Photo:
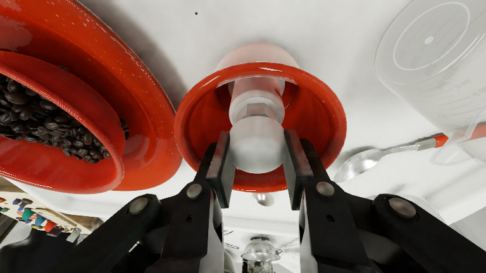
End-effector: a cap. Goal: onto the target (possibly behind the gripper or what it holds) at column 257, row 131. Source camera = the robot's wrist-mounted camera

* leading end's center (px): [256, 137]
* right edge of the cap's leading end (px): [284, 136]
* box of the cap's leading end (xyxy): [229, 116, 284, 153]
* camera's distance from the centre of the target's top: 9.5 cm
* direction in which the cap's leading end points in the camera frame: [0.04, -0.73, 0.68]
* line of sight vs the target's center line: 39 degrees
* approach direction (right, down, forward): [0.06, -0.65, 0.76]
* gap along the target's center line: 3.3 mm
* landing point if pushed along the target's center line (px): [256, 133]
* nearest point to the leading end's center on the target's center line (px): [257, 135]
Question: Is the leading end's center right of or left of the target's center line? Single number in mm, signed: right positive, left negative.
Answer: -0.3
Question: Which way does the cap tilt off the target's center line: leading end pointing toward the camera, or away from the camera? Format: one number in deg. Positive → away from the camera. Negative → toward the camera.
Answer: -6
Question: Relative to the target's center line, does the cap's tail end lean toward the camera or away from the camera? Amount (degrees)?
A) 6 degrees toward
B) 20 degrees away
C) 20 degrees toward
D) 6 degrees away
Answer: D
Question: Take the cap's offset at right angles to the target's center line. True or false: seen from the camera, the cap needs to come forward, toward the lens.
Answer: True
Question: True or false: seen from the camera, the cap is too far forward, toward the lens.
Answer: False
